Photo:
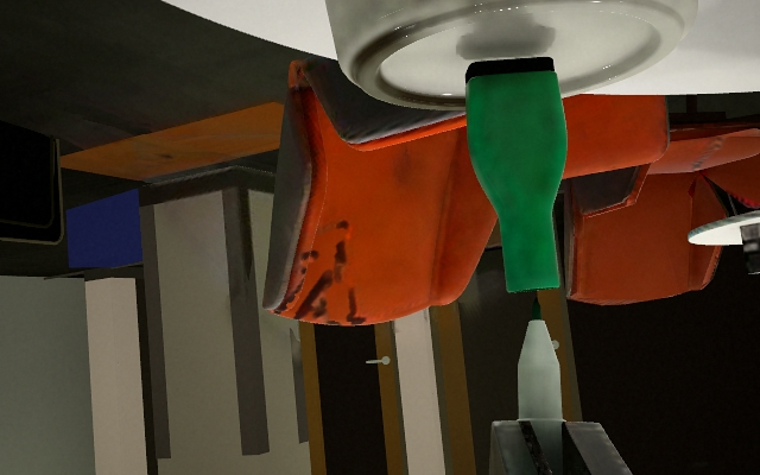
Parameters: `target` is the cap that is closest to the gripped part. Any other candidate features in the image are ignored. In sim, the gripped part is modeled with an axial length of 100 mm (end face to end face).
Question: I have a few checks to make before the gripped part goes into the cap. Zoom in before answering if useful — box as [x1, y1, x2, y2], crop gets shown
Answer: [450, 230, 640, 420]
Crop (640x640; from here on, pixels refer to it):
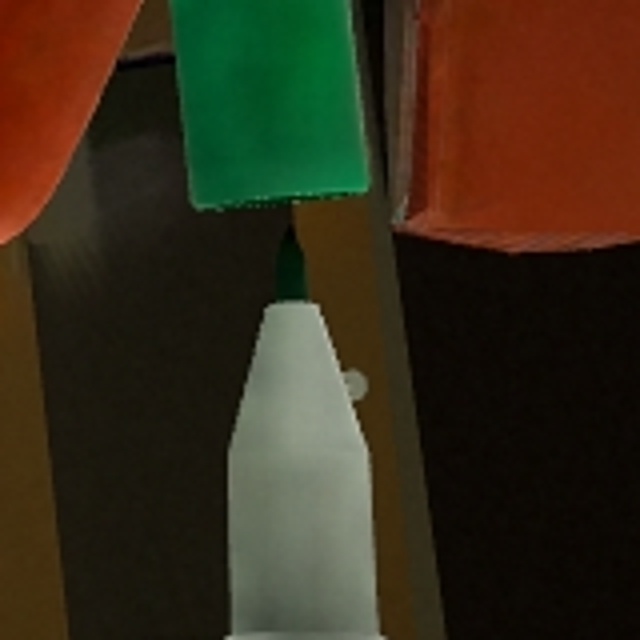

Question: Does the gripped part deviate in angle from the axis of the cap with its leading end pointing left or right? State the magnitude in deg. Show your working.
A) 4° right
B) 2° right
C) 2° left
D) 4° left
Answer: Leading end at [289, 223]
20 mm back along its center line: [301, 557]
If it were straight, that would be at [325, 556]
The difference has a component of 24.0 px left
At about 17.06 px/mm, that's 24.0 / 17.06 = 1.4 mm
Its tail end leans asin(1.4 / 20) = 4° that way, so its leading end points right
Answer: A
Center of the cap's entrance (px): [280, 200]
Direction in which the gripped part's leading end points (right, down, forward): [0.01, -0.97, 0.24]
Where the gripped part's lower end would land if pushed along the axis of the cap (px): [286, 199]
